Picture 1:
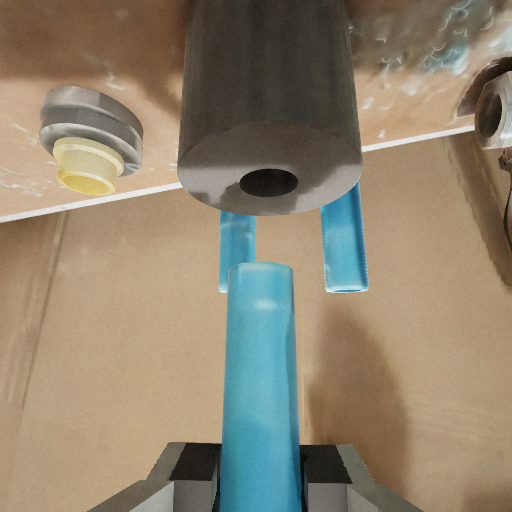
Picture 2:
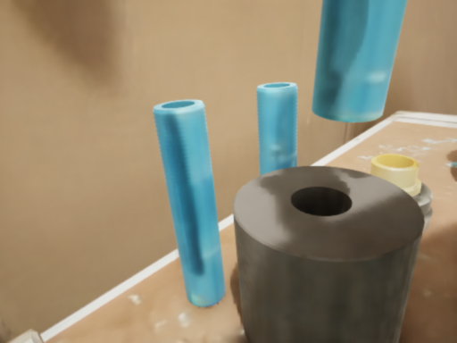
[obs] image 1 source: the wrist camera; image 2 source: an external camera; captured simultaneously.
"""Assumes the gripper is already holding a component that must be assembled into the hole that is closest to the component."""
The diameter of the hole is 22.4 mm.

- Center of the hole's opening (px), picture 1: [268, 184]
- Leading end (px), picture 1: [260, 270]
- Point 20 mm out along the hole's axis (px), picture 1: [269, 234]
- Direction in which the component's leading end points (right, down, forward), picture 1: [0.01, -0.95, 0.31]
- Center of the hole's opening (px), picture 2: [320, 200]
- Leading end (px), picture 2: [345, 112]
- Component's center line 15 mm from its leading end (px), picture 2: [353, 63]
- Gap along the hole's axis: 34.3 mm
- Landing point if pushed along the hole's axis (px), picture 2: [338, 203]
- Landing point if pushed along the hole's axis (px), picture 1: [259, 176]
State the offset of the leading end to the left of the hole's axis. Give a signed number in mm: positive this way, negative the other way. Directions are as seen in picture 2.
-6.4
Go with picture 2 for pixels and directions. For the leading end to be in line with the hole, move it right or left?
Left
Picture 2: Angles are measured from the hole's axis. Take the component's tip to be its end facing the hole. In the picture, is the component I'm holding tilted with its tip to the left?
Yes
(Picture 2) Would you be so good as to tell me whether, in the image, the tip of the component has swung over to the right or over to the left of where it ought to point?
It has swung 4° over to the left.
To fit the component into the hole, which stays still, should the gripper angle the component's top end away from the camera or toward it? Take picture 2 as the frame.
Angle the top end 3 degrees away from the camera.
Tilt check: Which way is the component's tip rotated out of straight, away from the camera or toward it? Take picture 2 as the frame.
The tip is rotated 3° away from the camera.
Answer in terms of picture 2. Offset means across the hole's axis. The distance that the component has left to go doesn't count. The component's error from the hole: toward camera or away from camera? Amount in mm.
Toward camera, 1.7 mm.
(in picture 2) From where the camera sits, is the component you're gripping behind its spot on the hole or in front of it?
In front
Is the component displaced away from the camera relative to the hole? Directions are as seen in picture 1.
No
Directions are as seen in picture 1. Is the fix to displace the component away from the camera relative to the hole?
Yes
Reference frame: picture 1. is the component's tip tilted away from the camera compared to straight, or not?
yes
